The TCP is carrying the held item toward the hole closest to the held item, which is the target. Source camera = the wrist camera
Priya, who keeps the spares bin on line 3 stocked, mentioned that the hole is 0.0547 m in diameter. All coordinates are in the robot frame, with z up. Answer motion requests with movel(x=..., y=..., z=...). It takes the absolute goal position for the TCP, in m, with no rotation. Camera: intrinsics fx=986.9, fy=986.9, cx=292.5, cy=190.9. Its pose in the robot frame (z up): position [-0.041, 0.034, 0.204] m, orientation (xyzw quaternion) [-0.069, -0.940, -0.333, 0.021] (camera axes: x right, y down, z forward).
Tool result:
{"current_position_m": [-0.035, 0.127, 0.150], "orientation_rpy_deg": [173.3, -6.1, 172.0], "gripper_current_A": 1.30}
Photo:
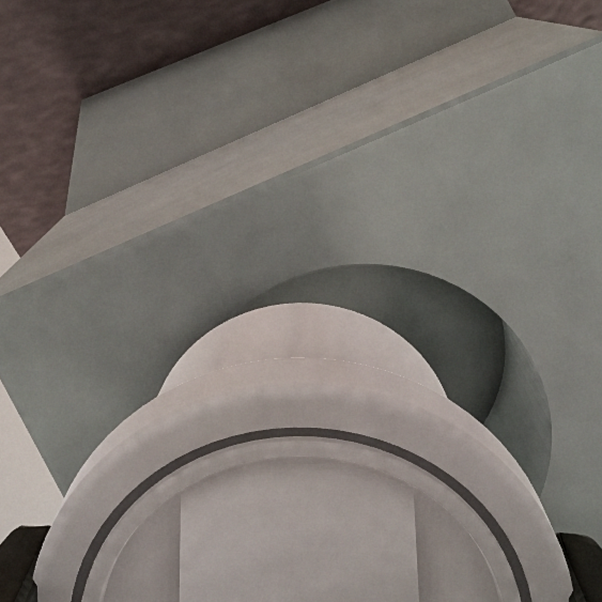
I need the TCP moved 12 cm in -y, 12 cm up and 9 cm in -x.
movel(x=-0.125, y=0.007, z=0.270)

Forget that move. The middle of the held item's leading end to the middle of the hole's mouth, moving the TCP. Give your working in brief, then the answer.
Now at [-0.035, 0.127, 0.150]
Move by [-0.008, 0.015, -0.011]
x: -0.035 - 0.008 = -0.043
y: 0.127 + 0.015 = 0.142
z: 0.150 - 0.011 = 0.139
Final answer: movel(x=-0.043, y=0.142, z=0.139)
